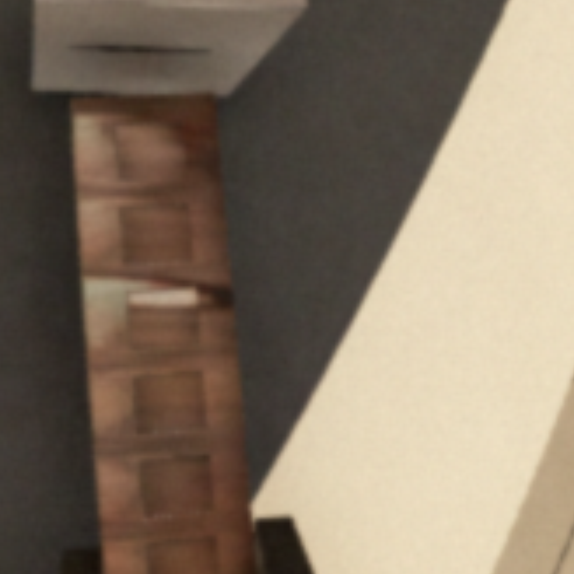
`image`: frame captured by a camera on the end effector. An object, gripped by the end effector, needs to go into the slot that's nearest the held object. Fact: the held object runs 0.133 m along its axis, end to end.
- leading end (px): [142, 95]
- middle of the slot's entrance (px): [142, 49]
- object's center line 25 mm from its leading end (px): [152, 224]
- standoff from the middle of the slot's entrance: 8.5 mm
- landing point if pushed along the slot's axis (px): [143, 52]
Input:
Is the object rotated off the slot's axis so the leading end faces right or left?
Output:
left
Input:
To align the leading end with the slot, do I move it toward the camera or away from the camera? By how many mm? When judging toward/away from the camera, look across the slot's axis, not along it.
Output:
Can't tell exactly from this view: somewhere between 8.0 mm toward and 3.0 mm away. I'd look again from closer, or from another side.
